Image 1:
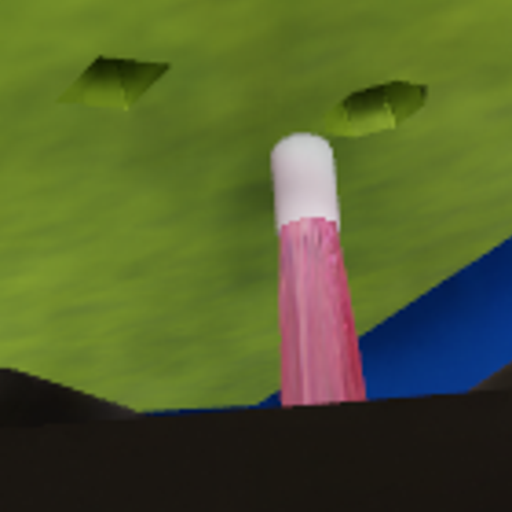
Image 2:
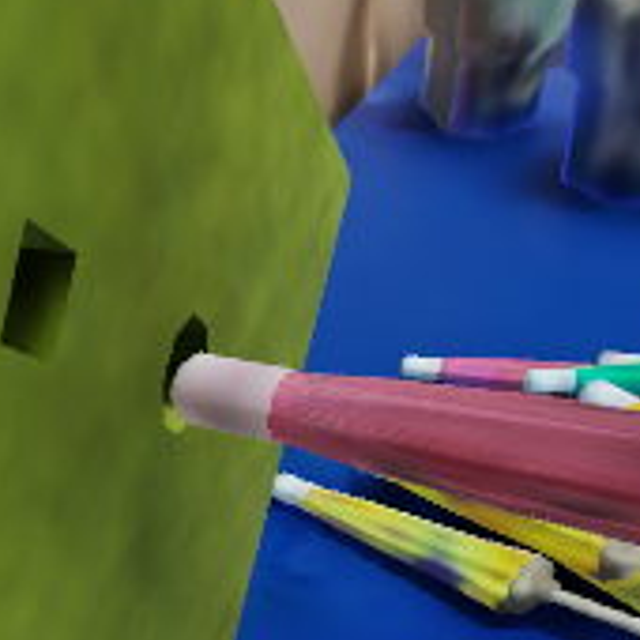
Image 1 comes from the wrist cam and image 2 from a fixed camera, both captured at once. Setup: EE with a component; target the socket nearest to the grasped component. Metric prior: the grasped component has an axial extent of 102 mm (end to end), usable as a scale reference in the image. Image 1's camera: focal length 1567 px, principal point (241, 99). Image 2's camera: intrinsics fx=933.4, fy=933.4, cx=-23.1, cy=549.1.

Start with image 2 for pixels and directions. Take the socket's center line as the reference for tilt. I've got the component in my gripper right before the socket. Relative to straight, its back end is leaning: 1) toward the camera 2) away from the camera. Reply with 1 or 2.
1
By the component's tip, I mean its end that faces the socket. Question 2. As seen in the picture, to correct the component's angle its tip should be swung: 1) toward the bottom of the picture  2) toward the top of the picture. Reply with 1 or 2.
1
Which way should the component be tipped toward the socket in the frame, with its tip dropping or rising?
dropping
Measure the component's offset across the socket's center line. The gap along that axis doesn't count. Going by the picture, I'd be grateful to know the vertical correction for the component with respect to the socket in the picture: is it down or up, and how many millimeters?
Up, 0.9 mm
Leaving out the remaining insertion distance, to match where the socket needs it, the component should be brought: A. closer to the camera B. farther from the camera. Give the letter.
B
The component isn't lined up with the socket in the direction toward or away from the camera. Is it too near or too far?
Too near
